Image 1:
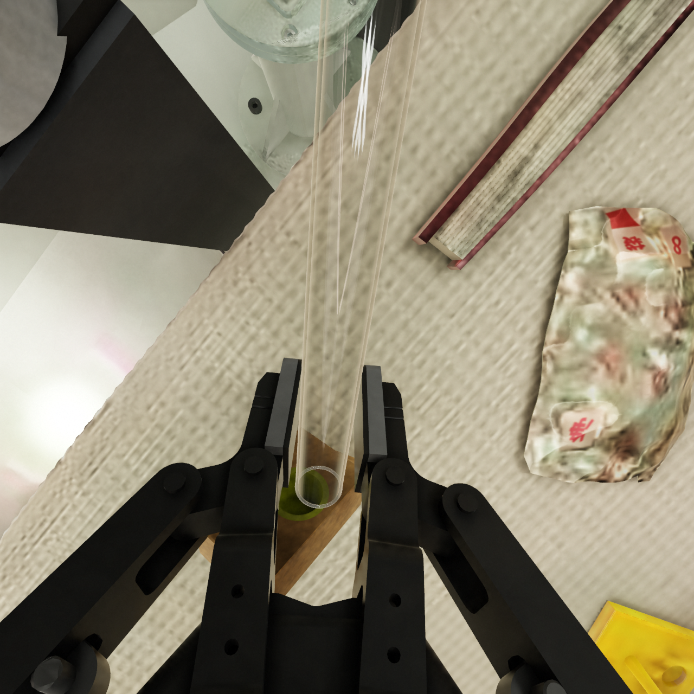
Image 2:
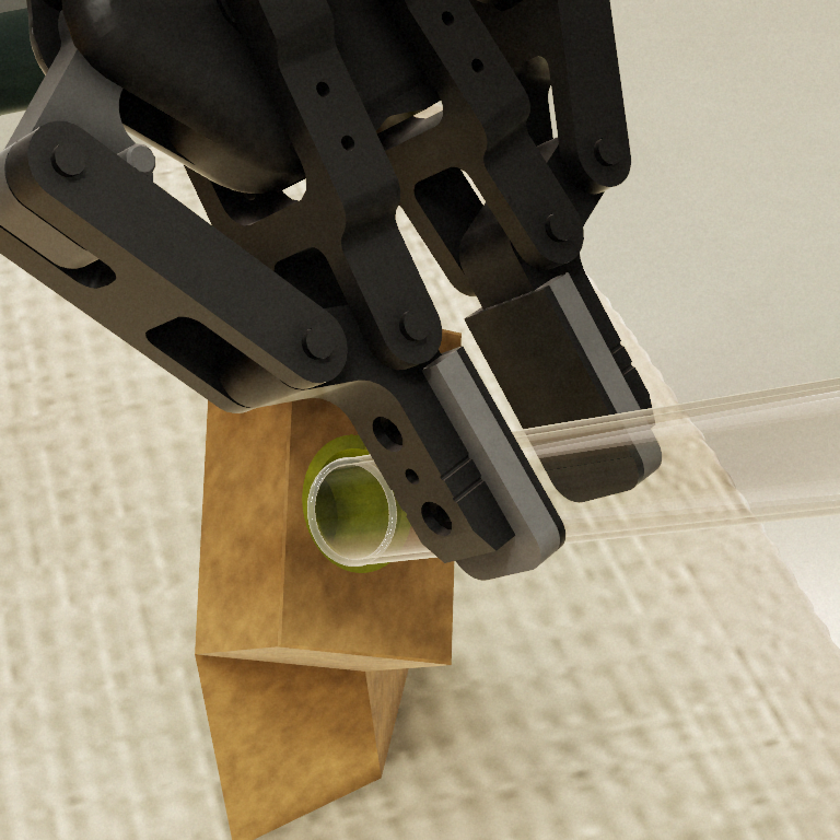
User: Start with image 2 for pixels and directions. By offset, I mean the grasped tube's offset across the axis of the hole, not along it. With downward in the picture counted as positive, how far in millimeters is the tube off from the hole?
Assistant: +1.3 mm
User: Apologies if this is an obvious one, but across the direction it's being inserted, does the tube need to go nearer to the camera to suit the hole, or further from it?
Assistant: further
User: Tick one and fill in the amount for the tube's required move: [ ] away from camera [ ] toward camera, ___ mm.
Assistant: Away from camera, 8.6 mm
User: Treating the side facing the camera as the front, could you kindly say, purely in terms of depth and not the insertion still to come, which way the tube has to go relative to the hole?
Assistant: Toward the back
